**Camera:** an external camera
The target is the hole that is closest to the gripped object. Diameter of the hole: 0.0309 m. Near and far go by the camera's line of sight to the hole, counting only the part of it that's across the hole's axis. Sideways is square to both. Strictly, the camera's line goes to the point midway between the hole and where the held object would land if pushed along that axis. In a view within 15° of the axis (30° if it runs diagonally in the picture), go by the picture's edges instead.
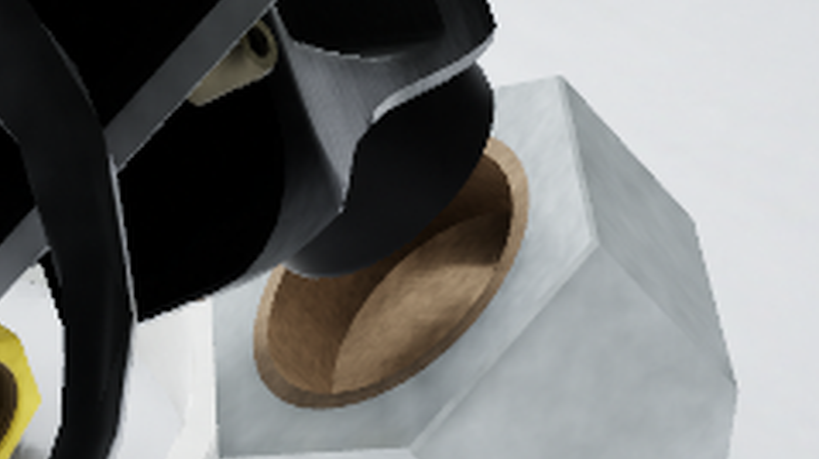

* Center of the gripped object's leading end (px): (386, 172)
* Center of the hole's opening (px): (386, 267)
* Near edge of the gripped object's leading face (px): (440, 223)
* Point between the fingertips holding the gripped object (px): (305, 2)
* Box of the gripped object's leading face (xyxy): [278, 64, 500, 284]
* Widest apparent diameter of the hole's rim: 302 px
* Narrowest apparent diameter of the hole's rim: 170 px
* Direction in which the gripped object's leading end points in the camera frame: [0.67, 0.58, 0.47]
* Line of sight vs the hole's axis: 56°

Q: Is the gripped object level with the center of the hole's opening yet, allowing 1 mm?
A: No
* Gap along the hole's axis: 10 mm
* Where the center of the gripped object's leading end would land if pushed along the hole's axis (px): (443, 230)

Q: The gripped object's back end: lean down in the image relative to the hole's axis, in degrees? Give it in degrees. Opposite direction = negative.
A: 0

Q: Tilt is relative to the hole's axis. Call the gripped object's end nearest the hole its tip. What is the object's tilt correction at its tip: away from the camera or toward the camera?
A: The tip needs 2° away from the camera.

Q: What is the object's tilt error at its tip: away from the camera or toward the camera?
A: The tip is off by 2° toward the camera.

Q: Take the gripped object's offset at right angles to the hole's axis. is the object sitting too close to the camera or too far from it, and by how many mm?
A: too close to the camera, 2 mm

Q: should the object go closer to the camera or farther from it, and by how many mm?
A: farther from the camera, 2 mm
